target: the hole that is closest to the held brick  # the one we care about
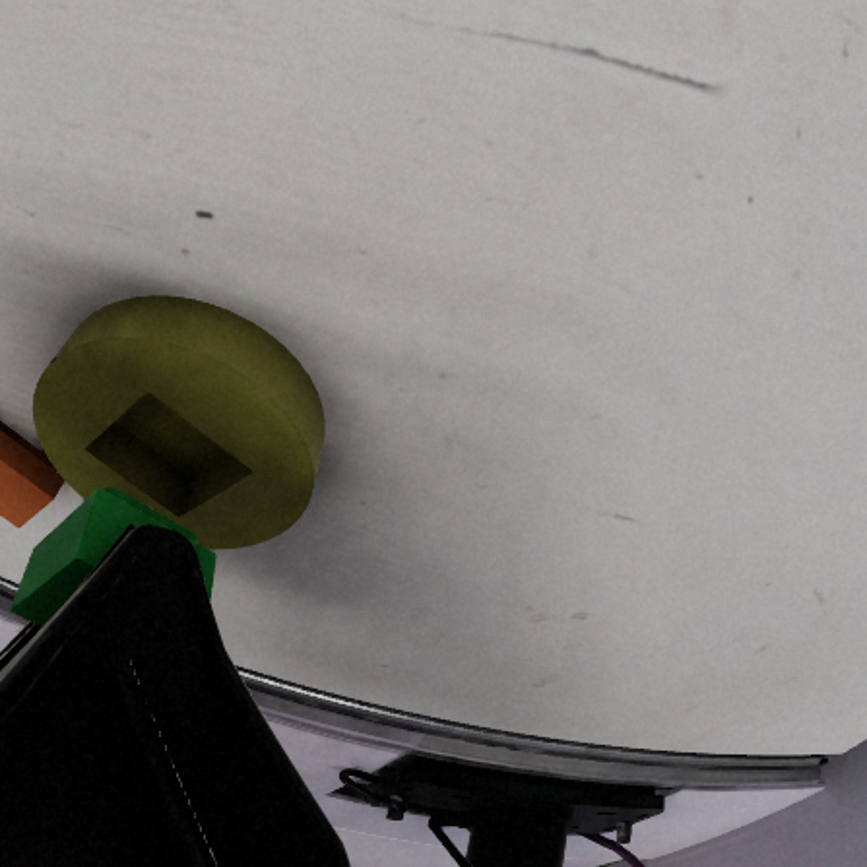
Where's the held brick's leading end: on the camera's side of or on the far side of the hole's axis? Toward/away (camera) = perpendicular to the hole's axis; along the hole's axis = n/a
far side
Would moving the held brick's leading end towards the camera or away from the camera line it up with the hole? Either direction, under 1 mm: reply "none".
towards
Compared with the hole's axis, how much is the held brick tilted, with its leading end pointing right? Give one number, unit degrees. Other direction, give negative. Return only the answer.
-9
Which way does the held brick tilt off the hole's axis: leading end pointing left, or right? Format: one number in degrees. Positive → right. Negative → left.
-9
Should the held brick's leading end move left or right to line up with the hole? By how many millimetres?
right, 0.6 mm
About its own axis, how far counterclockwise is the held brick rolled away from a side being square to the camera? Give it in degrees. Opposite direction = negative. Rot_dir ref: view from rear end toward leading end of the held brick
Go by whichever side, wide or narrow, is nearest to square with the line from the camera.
-24
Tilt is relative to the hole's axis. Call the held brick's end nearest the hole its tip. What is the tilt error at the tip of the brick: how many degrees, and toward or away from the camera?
7° away from the camera
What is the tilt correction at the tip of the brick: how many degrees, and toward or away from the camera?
7° toward the camera
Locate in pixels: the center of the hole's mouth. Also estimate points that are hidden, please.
(164, 460)
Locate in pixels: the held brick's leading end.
(125, 536)
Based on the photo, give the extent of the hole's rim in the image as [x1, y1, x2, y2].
[84, 391, 254, 517]
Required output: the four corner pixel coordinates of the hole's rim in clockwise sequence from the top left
(84, 449), (147, 391), (254, 471), (178, 517)
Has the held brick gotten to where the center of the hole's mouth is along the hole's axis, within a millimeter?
no
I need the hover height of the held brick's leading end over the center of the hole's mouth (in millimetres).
22.1 mm
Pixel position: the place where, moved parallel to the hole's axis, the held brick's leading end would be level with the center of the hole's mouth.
(157, 470)
